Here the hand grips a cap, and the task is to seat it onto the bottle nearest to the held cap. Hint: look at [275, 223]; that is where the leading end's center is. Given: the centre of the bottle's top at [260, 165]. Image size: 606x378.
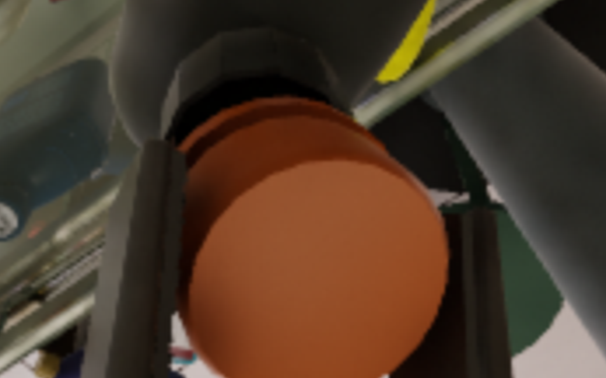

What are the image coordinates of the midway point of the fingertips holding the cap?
[300, 210]

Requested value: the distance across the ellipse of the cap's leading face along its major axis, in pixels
256

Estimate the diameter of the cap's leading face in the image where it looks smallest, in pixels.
230

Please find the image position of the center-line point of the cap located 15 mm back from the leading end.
[298, 255]

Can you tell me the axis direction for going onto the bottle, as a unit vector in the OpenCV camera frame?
[-0.05, -0.54, 0.84]

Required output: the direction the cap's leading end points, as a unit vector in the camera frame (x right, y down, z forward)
[-0.22, -0.40, 0.89]

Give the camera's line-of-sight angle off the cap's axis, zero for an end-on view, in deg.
25.4

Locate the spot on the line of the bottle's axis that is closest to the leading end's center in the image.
[267, 208]

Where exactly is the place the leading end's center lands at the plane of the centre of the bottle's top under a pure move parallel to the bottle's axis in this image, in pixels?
[268, 180]

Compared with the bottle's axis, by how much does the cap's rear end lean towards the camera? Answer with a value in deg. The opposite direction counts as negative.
6.8

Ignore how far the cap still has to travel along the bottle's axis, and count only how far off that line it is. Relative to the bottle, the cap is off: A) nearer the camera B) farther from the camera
B

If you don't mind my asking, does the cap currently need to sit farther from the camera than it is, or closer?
closer

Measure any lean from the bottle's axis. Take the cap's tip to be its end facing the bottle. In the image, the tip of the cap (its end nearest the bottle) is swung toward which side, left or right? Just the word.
left

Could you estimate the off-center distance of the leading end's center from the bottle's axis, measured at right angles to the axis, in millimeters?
3.5
